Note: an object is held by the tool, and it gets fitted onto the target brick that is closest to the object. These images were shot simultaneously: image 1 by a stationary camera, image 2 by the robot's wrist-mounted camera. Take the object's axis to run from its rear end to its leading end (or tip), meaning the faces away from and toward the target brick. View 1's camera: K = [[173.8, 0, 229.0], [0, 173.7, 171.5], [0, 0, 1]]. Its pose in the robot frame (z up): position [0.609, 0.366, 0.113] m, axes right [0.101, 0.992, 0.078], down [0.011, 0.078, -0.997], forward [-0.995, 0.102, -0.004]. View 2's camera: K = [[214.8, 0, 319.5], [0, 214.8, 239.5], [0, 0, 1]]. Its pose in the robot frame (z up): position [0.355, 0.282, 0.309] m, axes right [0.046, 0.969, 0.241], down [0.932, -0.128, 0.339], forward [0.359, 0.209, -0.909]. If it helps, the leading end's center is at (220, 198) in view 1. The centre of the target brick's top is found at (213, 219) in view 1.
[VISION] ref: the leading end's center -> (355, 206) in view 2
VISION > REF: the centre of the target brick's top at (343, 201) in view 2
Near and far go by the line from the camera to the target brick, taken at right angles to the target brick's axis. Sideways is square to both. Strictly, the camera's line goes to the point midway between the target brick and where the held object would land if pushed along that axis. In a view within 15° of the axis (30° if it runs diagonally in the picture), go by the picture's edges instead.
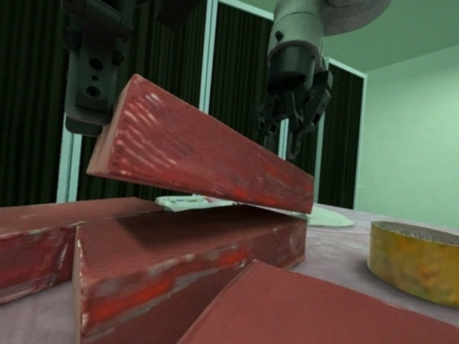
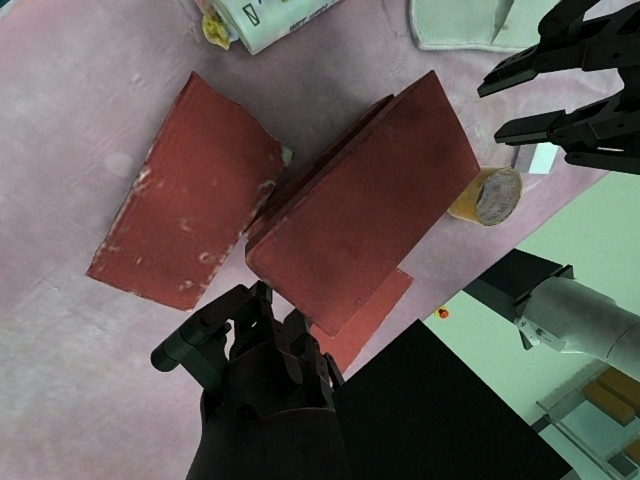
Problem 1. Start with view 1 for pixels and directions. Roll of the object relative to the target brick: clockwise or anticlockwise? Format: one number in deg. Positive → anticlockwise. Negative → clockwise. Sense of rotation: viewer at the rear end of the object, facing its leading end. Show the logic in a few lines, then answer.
Across its leading end, its midline runs from (92, 174) to (275, 208)
Matched to the target brick, that would run from (92, 174) to (276, 208)
So it's rolled about 1° anticlockwise
Answer: 1
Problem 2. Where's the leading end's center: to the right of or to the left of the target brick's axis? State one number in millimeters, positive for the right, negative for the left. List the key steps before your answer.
Leading end at (220, 198), target brick at (213, 219)
Gap along the axis ≈ 25.3 mm
Pushed straight on, it lands at (218, 220)
Its miss has a component of 4.9 px to the right
Scale that way ≈ 0.87 px/mm
Offset = 4.9 / 0.87 = 5.6 mm
Answer: 5.6
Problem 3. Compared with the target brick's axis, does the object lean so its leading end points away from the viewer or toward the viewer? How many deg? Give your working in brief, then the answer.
If it were straight, the object would be seen about 81° from end-on
It's seen about 91° from end-on
Its rear end leans 91 - 81 = 10° away from the viewer, so its leading end points toward the viewer
Answer: toward, 10°
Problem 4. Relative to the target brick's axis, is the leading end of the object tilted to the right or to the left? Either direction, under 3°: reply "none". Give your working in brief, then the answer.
Leading end at (220, 198)
50 mm back along its center line: (227, 156)
If it were straight, that would be at (223, 155)
The difference has a component of 4.4 px to the right
At about 0.85 px/mm, that's 4.4 / 0.85 = 5.2 mm
Its rear end leans asin(5.2 / 50) = 6° that way, so its leading end points to the left
Answer: left
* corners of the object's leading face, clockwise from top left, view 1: (84, 173), (106, 174), (311, 214), (247, 204)
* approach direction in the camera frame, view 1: [-0.08, 1.00, 0.00]
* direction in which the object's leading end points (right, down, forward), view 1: [-0.17, 0.97, -0.17]
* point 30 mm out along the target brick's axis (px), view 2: (352, 206)
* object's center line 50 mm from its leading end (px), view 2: (382, 207)
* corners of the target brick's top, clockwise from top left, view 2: (237, 231), (394, 90), (436, 175), (303, 290)
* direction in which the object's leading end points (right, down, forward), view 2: [-0.34, -0.17, 0.93]
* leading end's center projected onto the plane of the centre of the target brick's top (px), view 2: (348, 202)
